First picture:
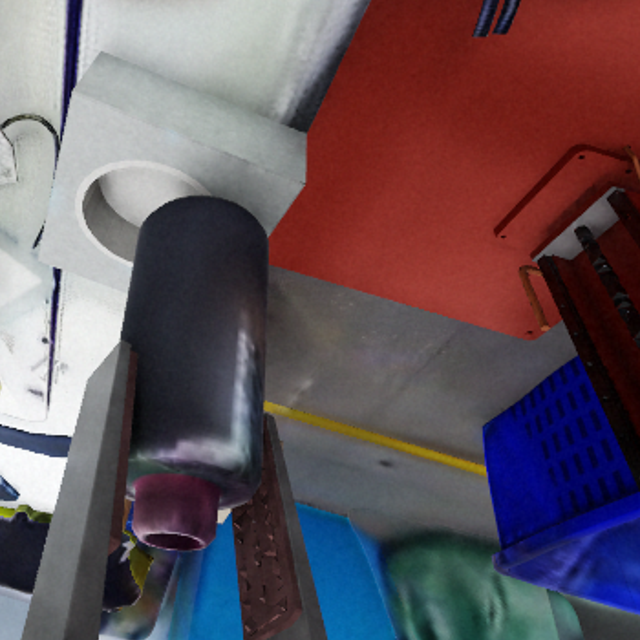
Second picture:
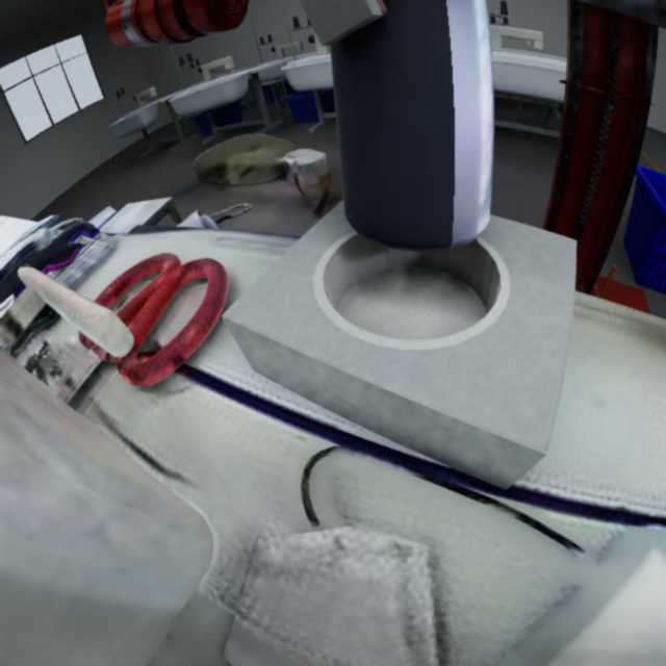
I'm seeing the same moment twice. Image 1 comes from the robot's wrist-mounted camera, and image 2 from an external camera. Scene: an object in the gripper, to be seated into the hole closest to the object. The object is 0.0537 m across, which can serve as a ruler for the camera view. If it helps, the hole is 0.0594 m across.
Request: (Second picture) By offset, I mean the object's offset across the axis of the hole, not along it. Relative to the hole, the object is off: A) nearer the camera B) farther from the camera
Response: B
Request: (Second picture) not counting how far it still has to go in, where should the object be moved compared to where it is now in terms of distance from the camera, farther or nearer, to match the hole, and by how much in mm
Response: nearer, 24.6 mm
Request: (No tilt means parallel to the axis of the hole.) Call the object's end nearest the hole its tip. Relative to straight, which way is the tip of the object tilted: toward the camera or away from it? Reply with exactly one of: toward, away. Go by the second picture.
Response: toward
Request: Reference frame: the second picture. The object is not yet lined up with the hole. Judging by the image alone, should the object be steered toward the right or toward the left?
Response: Toward the left
